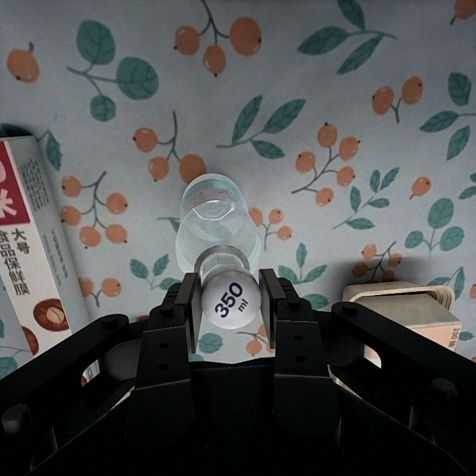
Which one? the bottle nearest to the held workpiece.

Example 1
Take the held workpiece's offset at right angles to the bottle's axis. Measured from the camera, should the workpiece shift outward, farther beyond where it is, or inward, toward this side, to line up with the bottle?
Inward
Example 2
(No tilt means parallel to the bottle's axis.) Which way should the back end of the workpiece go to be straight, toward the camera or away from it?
Away from the camera, by 15.0°.
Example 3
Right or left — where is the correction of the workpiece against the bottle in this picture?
Left
